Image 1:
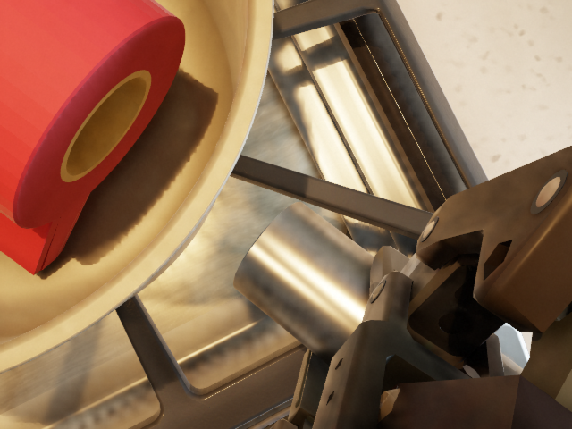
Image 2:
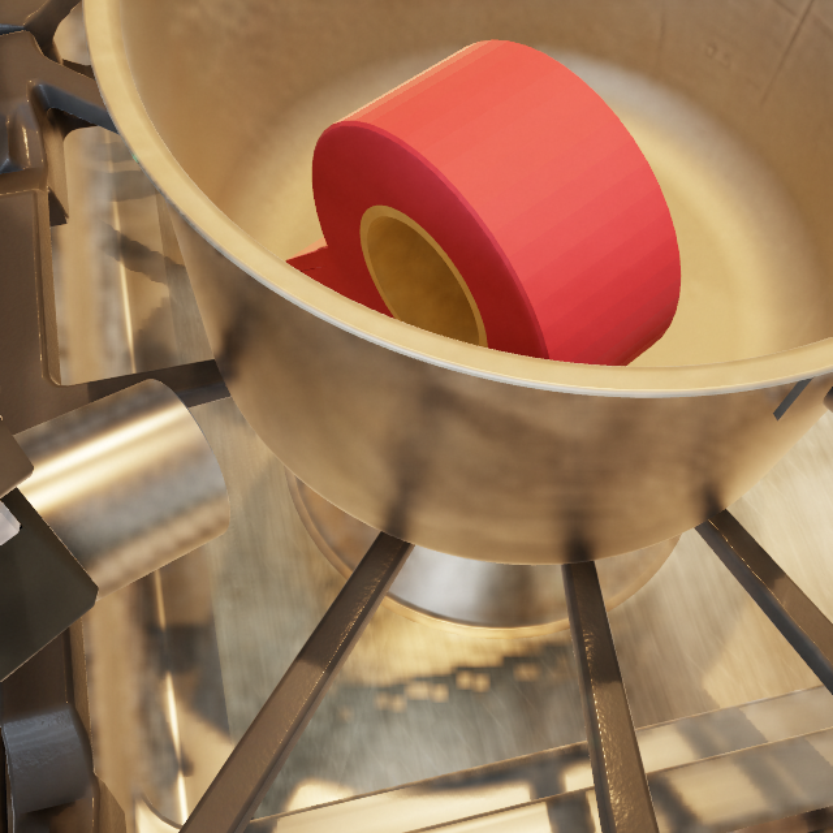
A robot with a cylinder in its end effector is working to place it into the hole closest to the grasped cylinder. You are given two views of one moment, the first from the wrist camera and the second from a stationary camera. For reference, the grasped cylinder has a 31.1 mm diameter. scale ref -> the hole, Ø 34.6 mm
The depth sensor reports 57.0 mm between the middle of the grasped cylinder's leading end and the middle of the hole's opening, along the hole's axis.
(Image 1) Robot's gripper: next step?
Swing the cylinder's tail end 14 degrees away from the viewer, pivoting on its leading end. Then slide it straight in.
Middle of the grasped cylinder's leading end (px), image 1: (268,245)
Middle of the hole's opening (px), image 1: (107,127)
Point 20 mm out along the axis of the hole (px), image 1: (163,169)
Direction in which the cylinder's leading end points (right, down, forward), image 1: [-0.77, -0.59, 0.24]
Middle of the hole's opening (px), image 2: (421,293)
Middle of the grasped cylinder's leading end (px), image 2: (184,457)
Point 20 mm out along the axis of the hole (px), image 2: (342,346)
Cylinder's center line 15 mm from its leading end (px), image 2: (107,493)
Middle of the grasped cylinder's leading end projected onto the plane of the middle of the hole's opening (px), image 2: (422,295)
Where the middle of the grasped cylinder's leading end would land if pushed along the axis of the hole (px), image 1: (109,125)
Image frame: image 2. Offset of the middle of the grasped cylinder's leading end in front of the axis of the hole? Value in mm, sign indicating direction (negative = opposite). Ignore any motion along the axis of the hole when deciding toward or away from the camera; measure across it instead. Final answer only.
0.0
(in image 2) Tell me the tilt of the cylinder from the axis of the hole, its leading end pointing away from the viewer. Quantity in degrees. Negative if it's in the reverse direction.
+11
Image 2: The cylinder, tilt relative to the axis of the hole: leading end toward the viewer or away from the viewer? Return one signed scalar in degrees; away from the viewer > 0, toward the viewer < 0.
+11
